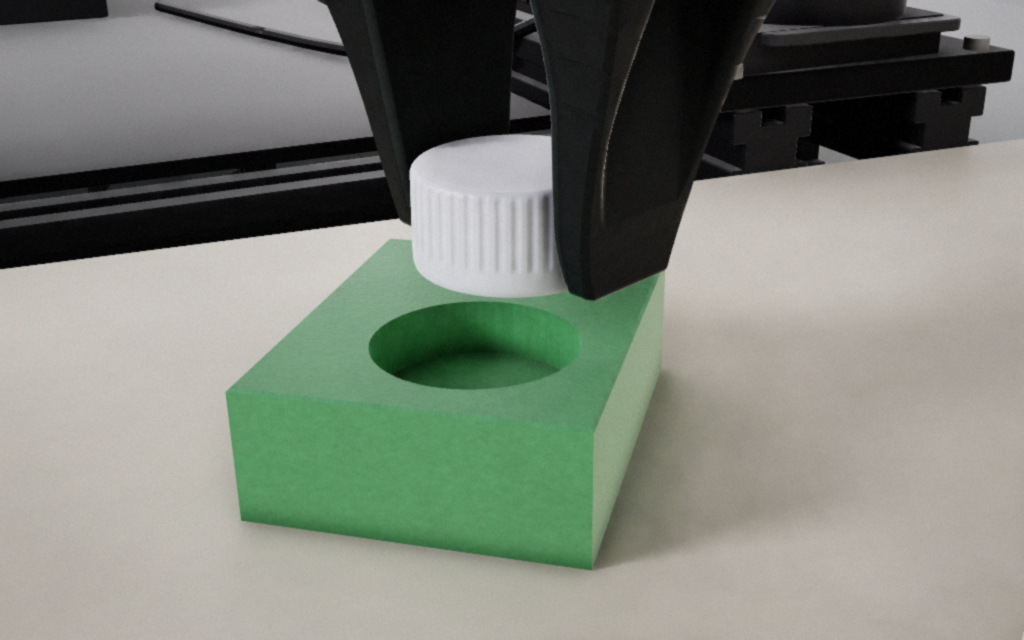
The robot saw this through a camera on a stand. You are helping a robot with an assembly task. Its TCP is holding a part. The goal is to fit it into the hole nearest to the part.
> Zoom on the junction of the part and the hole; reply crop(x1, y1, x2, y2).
crop(210, 10, 690, 490)
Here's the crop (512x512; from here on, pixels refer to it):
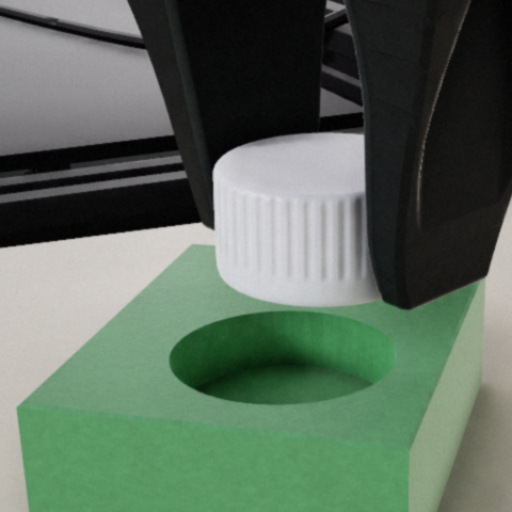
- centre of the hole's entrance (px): (283, 354)
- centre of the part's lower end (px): (323, 264)
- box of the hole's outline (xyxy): [169, 310, 396, 404]
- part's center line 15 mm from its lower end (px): (322, 179)
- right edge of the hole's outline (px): (396, 351)
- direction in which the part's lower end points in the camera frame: [0.01, 0.91, 0.42]
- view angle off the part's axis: 68 degrees
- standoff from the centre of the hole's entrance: 13 mm
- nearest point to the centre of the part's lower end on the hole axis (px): (280, 281)
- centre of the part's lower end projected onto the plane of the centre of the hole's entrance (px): (324, 334)
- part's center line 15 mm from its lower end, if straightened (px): (322, 178)
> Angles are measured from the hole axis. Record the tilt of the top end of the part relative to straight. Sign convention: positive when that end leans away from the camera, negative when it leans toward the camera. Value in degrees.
-2°
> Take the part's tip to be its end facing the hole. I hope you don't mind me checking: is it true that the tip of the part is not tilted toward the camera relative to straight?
Yes
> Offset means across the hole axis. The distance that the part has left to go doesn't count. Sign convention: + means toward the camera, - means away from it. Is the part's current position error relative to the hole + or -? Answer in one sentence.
The error is -.
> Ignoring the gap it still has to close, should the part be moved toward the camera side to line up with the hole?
Yes
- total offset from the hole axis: 10 mm
